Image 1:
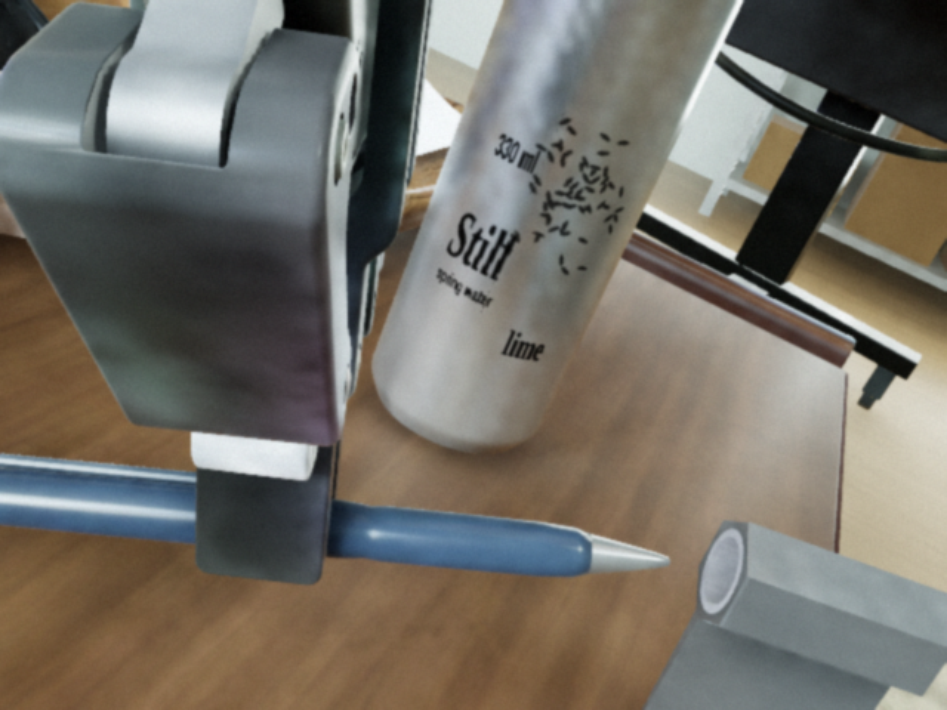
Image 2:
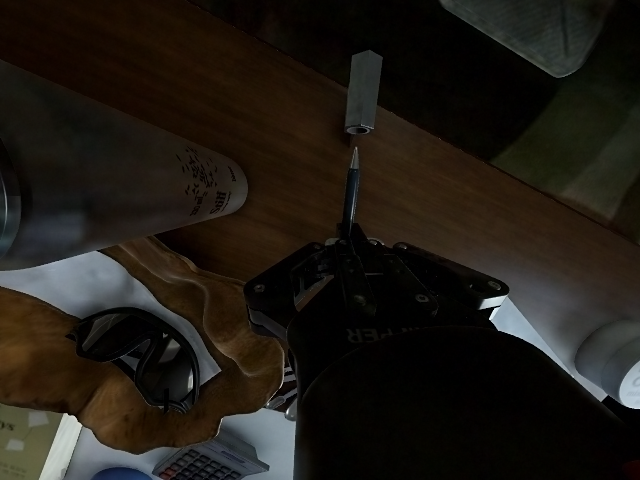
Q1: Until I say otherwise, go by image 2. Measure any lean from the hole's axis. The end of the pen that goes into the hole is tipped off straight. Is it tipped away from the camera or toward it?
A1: toward

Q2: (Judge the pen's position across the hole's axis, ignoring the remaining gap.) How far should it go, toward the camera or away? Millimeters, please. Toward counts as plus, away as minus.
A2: +2 mm

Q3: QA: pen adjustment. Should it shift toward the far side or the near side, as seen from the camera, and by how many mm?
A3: Near side, 2 mm
